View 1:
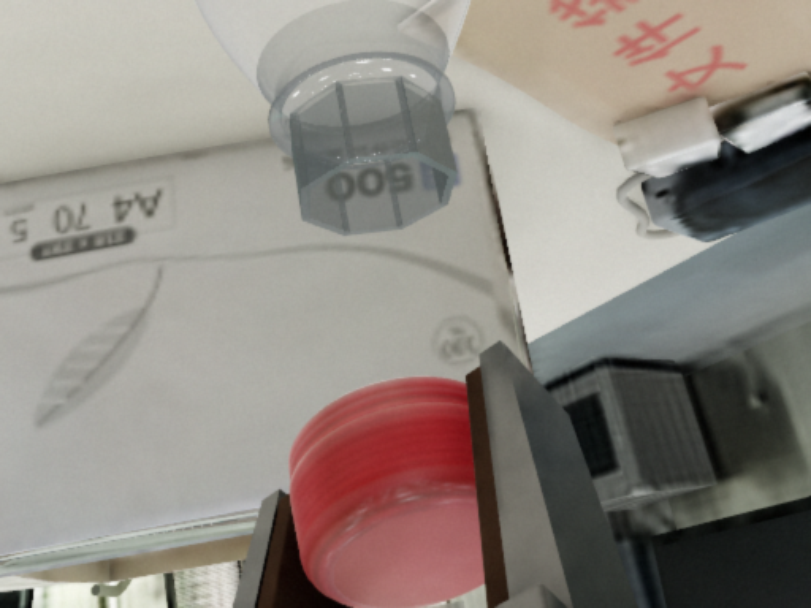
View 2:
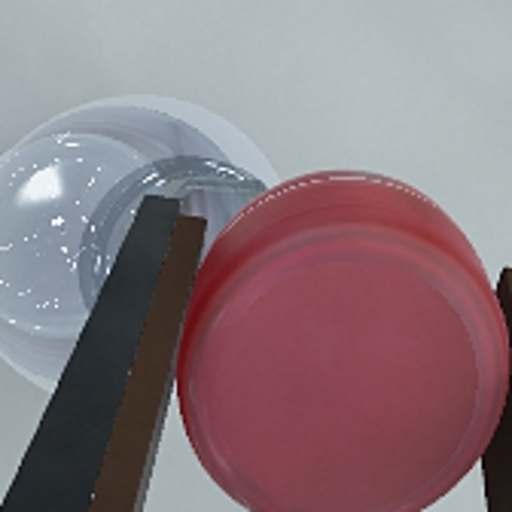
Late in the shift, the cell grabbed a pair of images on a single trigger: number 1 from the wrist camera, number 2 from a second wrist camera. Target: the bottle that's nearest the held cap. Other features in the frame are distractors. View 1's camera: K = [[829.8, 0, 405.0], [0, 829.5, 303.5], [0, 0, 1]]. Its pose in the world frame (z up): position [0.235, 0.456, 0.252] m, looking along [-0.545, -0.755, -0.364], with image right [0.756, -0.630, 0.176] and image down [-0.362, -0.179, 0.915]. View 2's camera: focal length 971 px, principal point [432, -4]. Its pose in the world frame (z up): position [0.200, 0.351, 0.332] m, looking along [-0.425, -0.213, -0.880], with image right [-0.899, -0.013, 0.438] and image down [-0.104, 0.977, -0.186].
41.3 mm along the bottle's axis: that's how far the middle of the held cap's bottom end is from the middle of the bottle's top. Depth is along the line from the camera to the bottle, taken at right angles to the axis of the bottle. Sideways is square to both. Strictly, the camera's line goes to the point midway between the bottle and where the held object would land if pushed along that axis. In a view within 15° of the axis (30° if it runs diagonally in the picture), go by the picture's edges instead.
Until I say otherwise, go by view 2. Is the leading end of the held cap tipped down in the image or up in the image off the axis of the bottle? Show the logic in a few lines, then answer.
Leading end at [339, 309]
10 mm back along its center line: [343, 349]
If it were straight, that would be at [374, 319]
The difference has a component of 36.6 px down in the image
At about 10.55 px/mm, that's 36.6 / 10.55 = 3.5 mm
Its tail end leans asin(3.5 / 10) = 20° that way, so its leading end points up in the image
=> up
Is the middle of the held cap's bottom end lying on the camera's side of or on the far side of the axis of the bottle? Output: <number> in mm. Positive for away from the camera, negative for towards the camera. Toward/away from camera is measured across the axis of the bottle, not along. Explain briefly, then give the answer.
View 2: leading end at [339, 309], bottle at [221, 266]
View 1: leading end at [397, 447], bottle at [377, 197]
Let g be the gap along the axis, d the offset away from view 2's camera, and s the offset downward in view 2
s ≈ 1.6 mm
In view 2 it looks 13.8 mm out along the axis: 0.25 g + 0.97 d - 0.02 s = 13.8
In view 1 it looks 36.1 mm out along the axis: 0.88 g + 0.18 d - 0.45 s = 36.1
Solving: g = 41.1 mm, d = 3.7 mm
=> 3.7
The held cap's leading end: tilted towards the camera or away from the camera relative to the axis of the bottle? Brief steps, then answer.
Leading end at [339, 309]
10 mm back along its center line: [343, 349]
If it were straight, that would be at [374, 319]
The difference has a component of 19.3 px towards the camera
At about 9.16 px/mm, that's 19.3 / 9.16 = 2.1 mm
Its tail end leans asin(2.1 / 10) = 12° that way, so its leading end points away from the camera
=> away
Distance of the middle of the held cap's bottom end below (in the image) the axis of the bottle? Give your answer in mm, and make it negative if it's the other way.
1.6
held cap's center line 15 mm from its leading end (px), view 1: [419, 538]
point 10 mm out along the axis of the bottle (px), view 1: [388, 251]
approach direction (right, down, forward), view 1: [-0.18, -0.91, 0.36]
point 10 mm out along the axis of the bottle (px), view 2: [238, 270]
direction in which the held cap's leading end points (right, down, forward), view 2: [-0.14, -0.08, 0.99]
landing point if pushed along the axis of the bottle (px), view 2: [240, 282]
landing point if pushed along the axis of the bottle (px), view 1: [354, 201]
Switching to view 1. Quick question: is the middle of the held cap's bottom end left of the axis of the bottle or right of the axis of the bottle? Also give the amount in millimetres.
left, 3.9 mm
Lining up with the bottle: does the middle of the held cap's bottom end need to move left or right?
right
